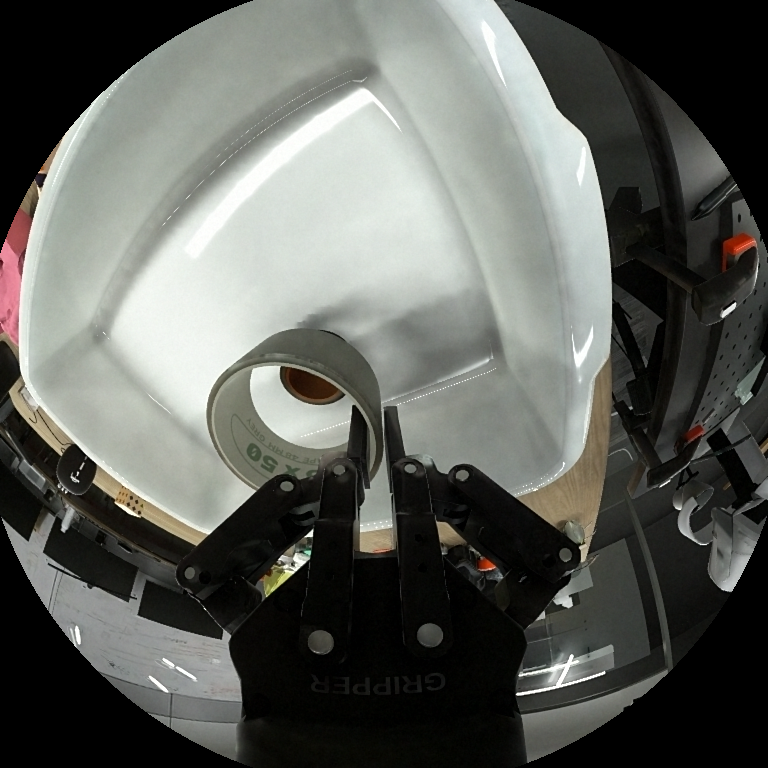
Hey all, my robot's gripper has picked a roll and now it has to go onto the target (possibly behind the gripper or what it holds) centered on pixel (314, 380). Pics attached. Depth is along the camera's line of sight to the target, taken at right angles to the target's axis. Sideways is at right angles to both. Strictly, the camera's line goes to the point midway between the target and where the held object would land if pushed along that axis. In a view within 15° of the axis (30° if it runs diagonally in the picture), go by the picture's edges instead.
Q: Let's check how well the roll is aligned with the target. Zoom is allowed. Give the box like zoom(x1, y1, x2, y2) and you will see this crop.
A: zoom(200, 330, 400, 530)
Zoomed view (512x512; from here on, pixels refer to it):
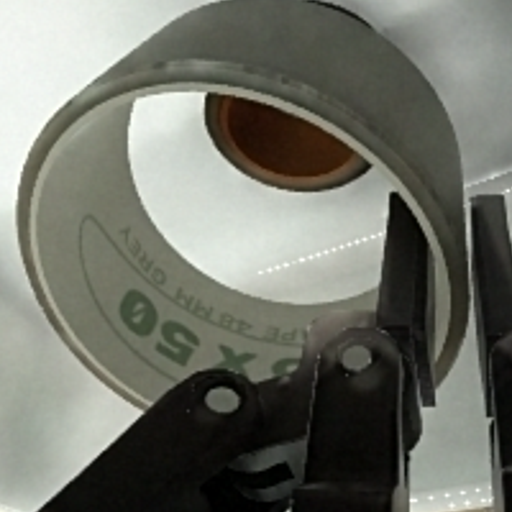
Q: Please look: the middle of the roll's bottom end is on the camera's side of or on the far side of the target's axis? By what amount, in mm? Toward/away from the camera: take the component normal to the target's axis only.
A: 0.5 mm to the far side
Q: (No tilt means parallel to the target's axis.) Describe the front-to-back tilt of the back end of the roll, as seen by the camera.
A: Leaning toward the camera
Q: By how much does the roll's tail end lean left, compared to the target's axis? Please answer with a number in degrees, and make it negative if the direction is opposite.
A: 4
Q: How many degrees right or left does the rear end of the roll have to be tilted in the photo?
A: 4° right.
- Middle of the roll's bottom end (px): [278, 174]
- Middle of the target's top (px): [291, 128]
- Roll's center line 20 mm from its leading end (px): [260, 215]
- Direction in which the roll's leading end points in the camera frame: [-0.04, -0.40, 0.92]
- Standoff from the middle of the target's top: 16.1 mm
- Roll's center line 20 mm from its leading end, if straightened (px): [260, 237]
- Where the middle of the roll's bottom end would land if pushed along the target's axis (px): [291, 129]
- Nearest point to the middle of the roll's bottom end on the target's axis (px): [278, 172]
